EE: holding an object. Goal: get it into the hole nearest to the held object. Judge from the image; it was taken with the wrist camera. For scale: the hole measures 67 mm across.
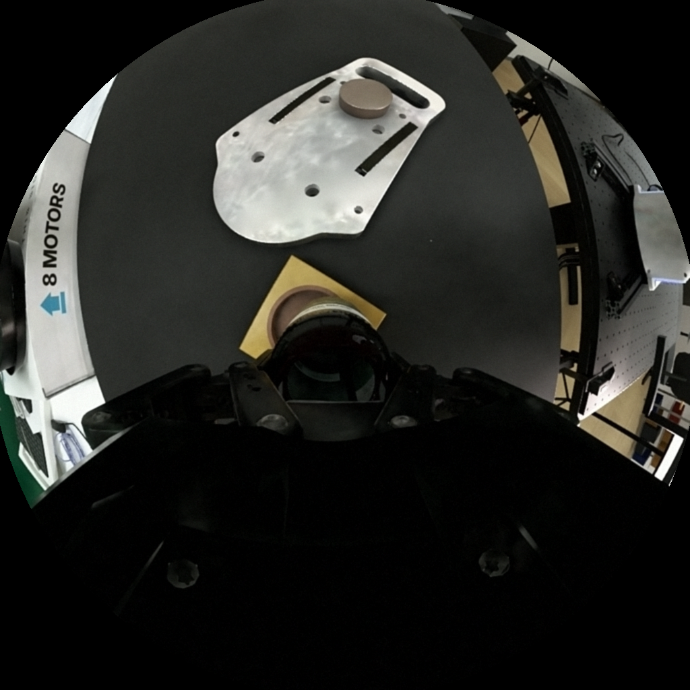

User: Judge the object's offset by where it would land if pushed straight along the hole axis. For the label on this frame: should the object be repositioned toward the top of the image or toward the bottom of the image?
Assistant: Top
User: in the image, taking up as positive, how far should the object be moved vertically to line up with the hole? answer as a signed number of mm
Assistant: +4 mm
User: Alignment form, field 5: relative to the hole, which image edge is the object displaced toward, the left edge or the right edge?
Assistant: Right edge
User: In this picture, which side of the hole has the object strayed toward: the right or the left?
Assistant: It has strayed toward the right.
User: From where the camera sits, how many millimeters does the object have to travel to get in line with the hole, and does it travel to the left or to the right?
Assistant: 17 mm, to the left
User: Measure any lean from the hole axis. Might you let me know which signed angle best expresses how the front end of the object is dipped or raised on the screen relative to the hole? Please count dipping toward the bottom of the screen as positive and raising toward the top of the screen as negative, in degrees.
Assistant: -5°
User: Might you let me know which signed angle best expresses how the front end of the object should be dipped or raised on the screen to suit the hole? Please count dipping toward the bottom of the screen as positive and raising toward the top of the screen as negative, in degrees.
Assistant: +5°
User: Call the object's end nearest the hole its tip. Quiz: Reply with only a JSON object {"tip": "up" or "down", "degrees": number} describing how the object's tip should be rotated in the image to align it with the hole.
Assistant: {"tip": "down", "degrees": 5}
